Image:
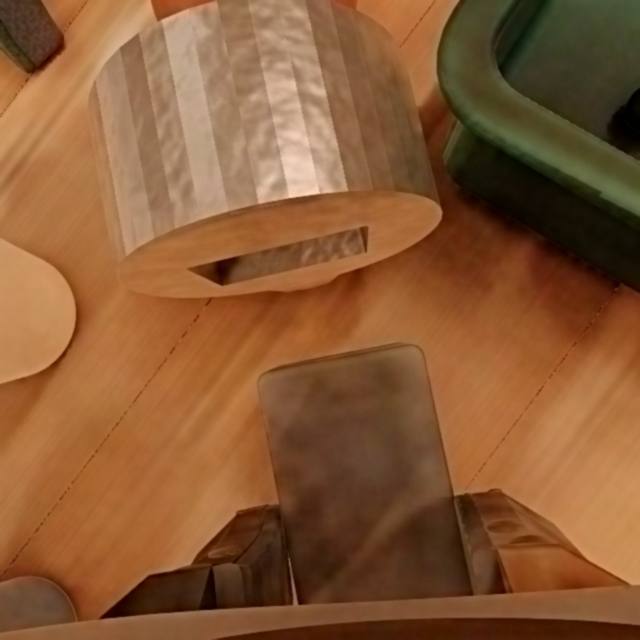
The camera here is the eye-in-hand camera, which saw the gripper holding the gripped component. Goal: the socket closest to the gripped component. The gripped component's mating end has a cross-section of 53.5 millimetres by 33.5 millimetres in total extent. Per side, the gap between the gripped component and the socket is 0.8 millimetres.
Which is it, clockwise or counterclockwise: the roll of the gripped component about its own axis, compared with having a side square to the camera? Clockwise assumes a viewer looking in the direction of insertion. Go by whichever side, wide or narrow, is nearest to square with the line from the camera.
Counterclockwise
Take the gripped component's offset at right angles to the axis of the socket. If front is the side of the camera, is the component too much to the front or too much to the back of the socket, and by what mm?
Too much to the back, 11 mm.
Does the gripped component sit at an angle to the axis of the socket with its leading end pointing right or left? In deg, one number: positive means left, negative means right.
-0.9
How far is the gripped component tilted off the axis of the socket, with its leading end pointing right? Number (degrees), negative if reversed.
0.9
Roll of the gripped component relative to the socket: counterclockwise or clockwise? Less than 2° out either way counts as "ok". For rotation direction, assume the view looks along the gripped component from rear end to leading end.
ok
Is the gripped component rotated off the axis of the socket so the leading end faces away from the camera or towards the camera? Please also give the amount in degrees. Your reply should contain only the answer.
Towards, 2.6°
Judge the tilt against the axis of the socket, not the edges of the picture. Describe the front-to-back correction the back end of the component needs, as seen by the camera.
Leaning toward the camera
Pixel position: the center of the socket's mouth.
(285, 259)
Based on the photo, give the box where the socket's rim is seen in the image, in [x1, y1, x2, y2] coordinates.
[184, 225, 368, 286]
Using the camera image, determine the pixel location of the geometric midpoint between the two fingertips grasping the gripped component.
(372, 540)
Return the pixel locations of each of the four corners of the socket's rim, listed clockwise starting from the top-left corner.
(184, 268), (368, 225), (367, 252), (222, 286)
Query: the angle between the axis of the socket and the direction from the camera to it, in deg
76.4°
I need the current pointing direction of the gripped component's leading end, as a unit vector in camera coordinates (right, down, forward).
[-0.19, -0.98, 0.04]
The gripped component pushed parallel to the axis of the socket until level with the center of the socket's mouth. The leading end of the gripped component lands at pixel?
(317, 260)
